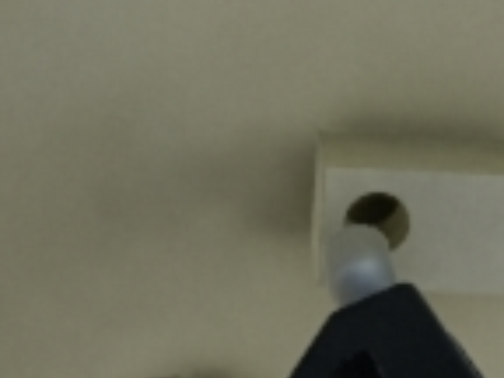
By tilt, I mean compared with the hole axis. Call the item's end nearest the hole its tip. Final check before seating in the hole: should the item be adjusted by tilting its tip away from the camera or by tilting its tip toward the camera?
It should be adjusted by tilting its tip 20° away from the camera.

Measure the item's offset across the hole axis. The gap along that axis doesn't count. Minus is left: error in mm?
-5 mm
